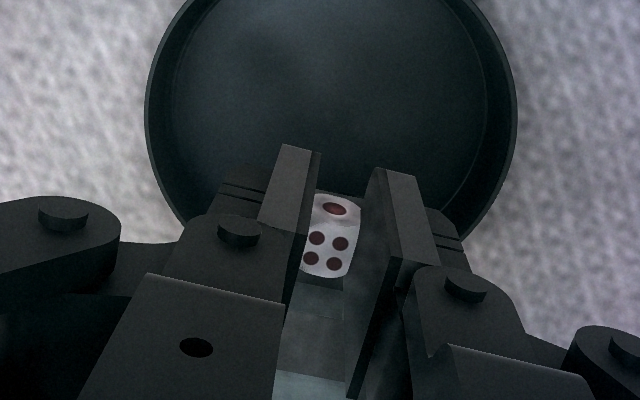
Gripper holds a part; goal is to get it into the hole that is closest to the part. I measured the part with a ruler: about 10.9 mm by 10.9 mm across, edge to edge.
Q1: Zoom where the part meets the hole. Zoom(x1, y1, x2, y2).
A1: zoom(200, 160, 380, 340)
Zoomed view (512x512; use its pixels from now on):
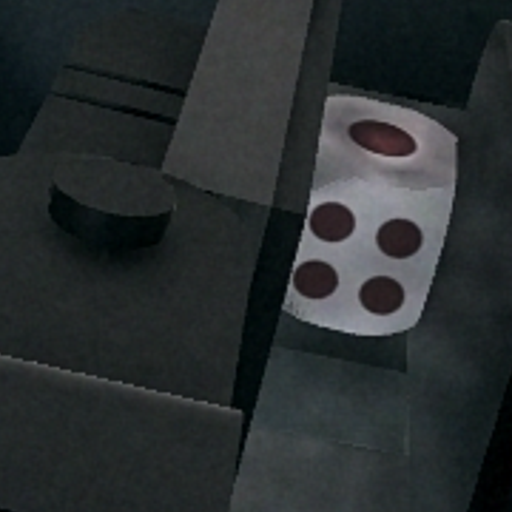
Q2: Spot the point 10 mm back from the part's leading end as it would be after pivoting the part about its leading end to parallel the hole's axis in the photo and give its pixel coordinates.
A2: [372, 173]
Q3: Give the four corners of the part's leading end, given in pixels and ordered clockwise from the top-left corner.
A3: [261, 223], [423, 262], [421, 354], [247, 313]
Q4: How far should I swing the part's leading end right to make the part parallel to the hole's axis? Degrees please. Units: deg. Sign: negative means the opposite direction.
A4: 0
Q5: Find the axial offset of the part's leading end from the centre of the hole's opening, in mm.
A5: 3.2
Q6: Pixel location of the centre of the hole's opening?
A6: [327, 360]
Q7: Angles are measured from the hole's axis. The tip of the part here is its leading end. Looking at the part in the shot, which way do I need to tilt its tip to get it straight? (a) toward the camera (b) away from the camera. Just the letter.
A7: b
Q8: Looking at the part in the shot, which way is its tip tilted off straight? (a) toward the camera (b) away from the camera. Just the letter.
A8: a
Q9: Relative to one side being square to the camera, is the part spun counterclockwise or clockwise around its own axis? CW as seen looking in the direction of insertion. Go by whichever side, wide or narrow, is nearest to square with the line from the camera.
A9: Counterclockwise
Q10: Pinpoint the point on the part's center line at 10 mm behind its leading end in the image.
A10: [378, 151]
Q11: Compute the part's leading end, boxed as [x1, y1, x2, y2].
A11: [247, 223, 423, 354]
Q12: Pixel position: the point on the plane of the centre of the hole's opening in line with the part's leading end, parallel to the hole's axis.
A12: [328, 320]
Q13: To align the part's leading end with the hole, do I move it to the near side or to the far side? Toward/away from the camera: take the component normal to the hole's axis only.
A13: Near side
